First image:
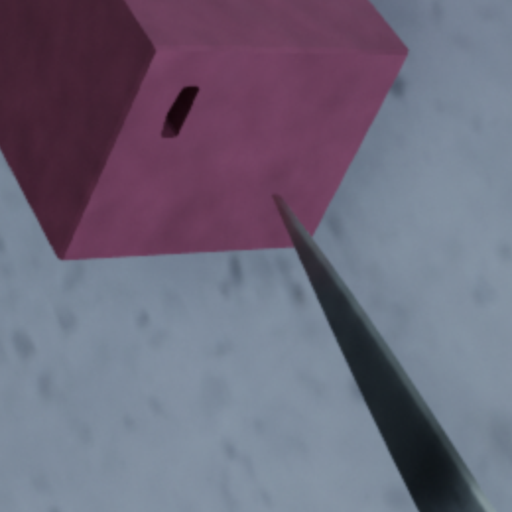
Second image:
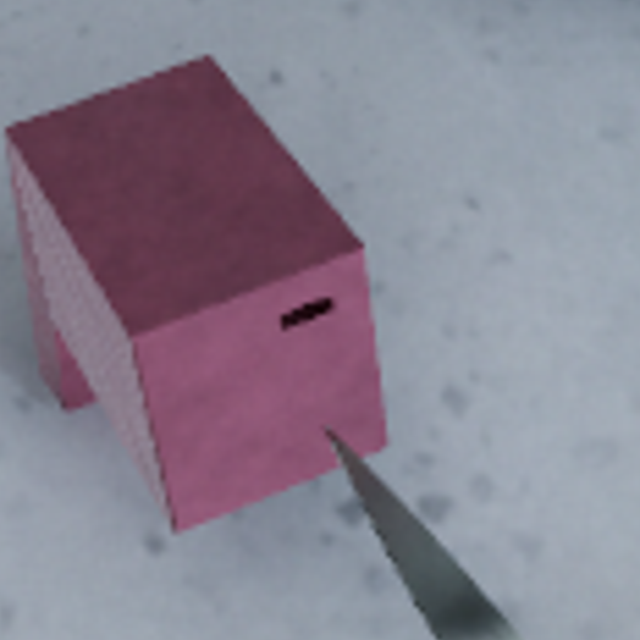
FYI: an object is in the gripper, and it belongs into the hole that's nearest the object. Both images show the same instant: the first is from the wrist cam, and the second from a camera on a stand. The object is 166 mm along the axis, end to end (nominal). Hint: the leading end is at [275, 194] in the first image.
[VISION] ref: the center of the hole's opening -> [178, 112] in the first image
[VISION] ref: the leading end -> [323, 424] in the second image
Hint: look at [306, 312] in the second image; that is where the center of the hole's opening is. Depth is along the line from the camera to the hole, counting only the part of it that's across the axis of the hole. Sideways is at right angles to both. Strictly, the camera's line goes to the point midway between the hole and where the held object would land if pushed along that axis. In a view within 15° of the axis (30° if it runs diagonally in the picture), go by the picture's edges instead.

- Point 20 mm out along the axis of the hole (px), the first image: [295, 294]
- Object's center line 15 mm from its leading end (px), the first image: [354, 336]
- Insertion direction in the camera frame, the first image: [-0.43, -0.57, 0.70]
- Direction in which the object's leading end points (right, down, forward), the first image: [-0.36, -0.58, 0.73]
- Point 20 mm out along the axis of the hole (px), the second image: [408, 451]
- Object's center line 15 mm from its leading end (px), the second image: [395, 525]
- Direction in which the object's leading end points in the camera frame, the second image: [-0.32, -0.41, 0.85]
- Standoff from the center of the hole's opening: 7.1 mm
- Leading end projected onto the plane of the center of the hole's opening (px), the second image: [290, 377]
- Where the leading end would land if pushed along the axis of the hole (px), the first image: [236, 135]
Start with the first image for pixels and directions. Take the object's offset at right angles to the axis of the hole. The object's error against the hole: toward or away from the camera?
Away
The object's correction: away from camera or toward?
Toward the camera.
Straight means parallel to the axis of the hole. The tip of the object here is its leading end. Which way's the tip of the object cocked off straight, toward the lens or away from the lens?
Away
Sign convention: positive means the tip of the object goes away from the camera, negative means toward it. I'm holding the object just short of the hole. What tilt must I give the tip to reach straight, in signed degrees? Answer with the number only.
-3
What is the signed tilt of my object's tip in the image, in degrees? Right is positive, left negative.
4°
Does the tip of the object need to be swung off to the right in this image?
No.
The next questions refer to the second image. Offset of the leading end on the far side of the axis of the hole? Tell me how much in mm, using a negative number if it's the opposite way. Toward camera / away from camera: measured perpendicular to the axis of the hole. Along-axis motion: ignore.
5.5
